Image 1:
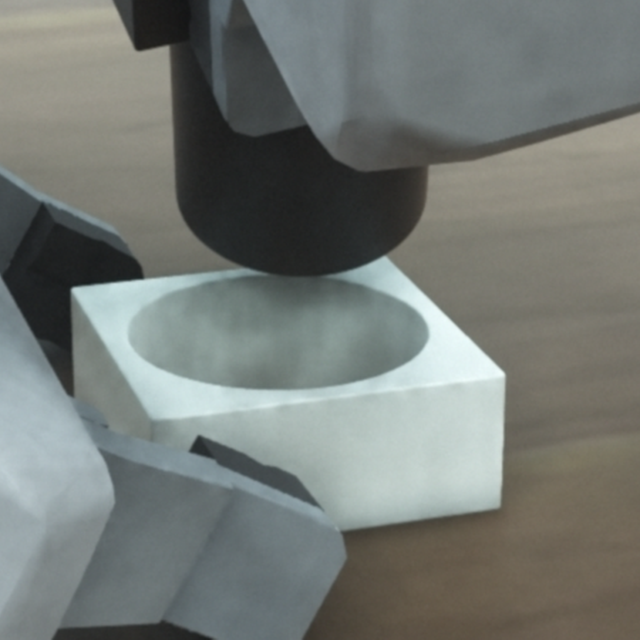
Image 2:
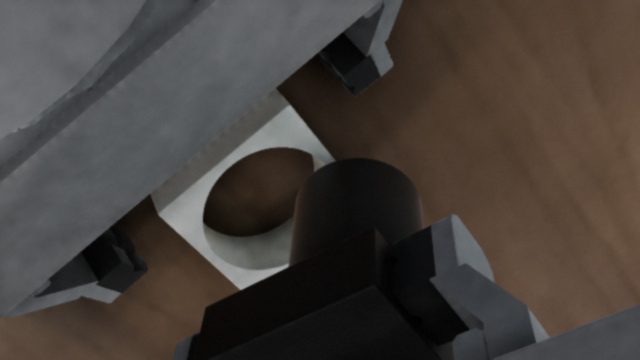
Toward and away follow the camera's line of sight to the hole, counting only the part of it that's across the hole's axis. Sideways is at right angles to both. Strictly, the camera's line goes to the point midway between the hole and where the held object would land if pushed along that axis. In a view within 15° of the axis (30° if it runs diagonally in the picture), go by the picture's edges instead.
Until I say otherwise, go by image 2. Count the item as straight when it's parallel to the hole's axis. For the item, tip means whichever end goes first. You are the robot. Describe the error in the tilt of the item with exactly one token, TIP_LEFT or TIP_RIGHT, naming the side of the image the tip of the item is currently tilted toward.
TIP_RIGHT

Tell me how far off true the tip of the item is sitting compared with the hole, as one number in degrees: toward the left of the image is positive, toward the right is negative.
-24°

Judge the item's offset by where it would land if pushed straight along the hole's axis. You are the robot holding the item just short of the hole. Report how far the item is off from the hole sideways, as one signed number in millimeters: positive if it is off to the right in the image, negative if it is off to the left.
+20.6 mm
